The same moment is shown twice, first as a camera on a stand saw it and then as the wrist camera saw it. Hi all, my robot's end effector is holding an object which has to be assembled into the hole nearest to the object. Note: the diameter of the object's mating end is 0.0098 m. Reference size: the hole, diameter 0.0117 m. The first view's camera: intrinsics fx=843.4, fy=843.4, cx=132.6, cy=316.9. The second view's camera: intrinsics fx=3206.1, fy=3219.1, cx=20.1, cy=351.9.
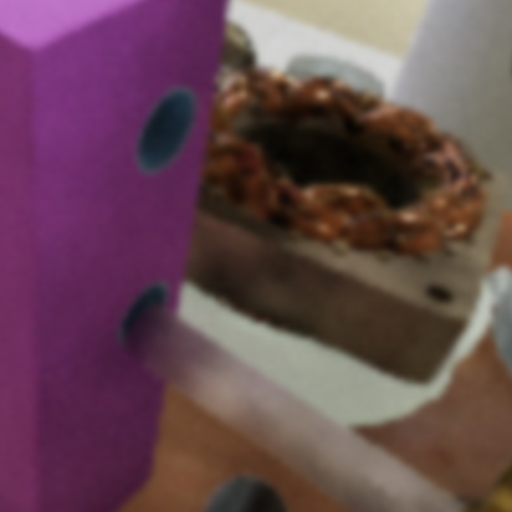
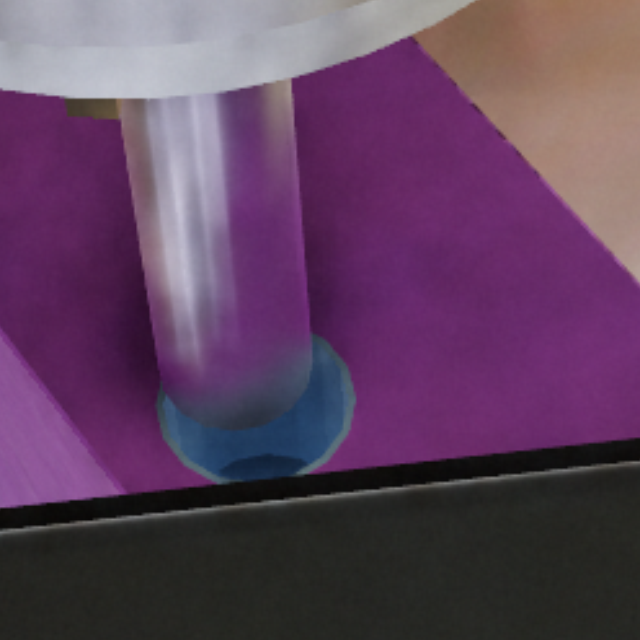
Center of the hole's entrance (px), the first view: [144, 314]
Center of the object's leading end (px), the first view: [142, 328]
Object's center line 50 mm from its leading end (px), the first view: [404, 506]
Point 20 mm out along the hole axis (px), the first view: [239, 379]
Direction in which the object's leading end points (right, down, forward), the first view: [-0.76, -0.51, 0.41]
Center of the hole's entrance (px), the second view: [255, 402]
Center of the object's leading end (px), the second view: [235, 364]
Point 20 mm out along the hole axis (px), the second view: [237, 224]
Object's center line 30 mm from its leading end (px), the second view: [203, 86]
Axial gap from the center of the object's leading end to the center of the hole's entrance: 0.4 mm
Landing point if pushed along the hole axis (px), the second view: [235, 367]
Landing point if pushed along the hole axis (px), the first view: [141, 327]

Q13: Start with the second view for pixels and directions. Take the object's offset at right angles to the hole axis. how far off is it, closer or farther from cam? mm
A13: farther, 2.7 mm

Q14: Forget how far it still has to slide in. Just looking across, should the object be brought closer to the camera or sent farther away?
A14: closer

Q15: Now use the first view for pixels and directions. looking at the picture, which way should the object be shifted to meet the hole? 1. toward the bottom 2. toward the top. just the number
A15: 2
